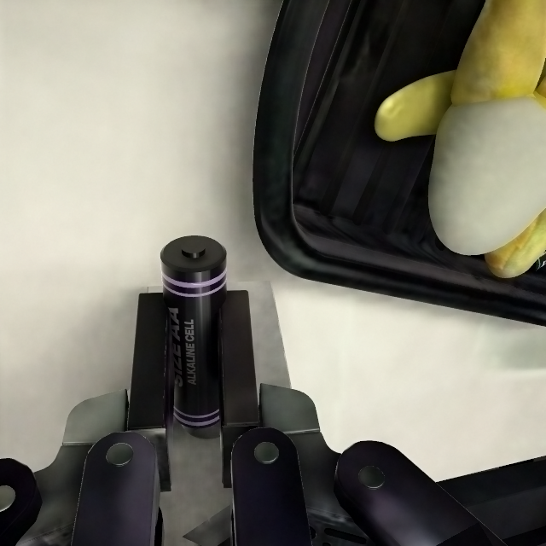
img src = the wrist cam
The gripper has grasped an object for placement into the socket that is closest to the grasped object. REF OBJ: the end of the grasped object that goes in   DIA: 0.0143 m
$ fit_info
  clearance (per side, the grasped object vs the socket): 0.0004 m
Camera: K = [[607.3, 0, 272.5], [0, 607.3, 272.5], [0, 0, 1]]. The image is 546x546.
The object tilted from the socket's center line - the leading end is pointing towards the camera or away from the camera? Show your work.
If it were straight, the object would be seen about 36° from end-on
It's seen about 42° from end-on
Its back end leans 42 - 36 = 6° away from the camera, so its leading end points towards the camera
Answer: Towards
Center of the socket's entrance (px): [208, 414]
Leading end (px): [199, 408]
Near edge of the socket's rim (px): [209, 439]
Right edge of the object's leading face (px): [226, 406]
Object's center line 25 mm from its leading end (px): [196, 336]
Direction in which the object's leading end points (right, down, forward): [-0.04, 0.81, 0.58]
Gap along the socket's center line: 2.6 mm
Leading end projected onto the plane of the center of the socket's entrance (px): [200, 414]
